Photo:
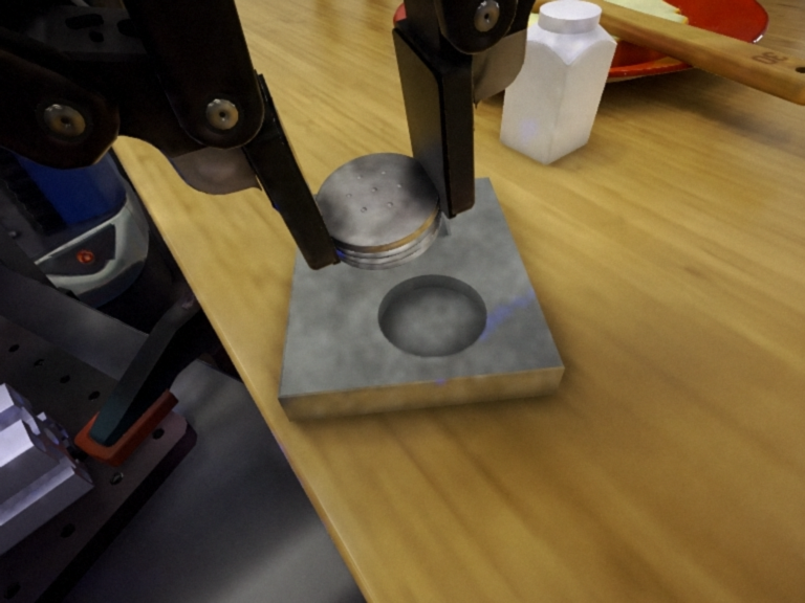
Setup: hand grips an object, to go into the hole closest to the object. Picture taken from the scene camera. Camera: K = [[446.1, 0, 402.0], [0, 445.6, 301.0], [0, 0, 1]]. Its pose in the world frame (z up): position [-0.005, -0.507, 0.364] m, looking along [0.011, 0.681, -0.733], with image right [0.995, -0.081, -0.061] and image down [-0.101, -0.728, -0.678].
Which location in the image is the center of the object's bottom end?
[381, 220]

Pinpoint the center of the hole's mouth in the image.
[431, 312]

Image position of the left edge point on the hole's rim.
[377, 316]

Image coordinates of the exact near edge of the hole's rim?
[436, 357]

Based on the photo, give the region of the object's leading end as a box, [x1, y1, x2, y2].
[323, 176, 442, 270]

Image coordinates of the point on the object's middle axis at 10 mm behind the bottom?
[374, 192]

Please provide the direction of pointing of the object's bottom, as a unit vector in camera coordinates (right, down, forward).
[0.13, 0.50, 0.86]

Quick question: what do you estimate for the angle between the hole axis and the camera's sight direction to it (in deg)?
41.3°

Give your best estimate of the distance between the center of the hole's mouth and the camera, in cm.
14.8 cm

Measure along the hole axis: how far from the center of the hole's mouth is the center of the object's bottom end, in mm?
43 mm

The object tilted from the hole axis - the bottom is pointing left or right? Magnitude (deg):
Right, 4.8°

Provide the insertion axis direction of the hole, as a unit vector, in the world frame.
[0.00, 0.00, -1.00]

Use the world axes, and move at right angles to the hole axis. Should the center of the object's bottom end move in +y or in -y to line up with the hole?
+y

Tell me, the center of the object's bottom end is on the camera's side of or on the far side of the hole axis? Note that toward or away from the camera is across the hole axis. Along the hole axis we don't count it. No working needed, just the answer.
Camera's side

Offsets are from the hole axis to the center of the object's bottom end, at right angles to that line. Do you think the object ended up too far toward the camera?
Yes

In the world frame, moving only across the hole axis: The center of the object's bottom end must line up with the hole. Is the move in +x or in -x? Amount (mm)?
+x, 13 mm

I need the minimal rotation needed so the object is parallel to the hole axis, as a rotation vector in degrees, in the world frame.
[-12, 5, 0]

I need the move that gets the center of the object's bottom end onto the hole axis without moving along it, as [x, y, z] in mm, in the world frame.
[12.8, 4.6, 0.0]

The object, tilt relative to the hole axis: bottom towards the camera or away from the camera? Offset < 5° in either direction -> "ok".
Away

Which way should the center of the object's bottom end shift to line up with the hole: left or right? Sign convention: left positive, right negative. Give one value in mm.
-13

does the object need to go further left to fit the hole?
no
